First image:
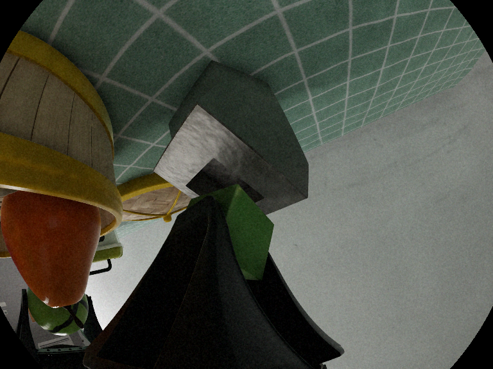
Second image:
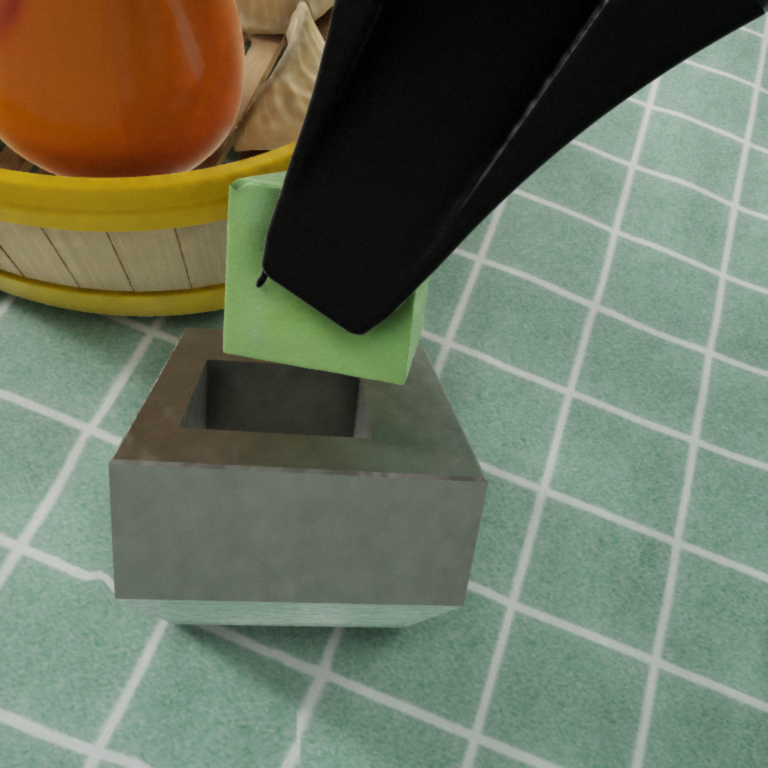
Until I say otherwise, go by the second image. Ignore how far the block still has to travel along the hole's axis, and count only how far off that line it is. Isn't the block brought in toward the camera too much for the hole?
Yes

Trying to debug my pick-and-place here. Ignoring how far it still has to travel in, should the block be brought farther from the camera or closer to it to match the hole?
Farther

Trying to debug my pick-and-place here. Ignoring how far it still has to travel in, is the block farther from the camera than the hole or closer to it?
Closer

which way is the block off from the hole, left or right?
right

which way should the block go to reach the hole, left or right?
left

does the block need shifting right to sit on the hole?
no
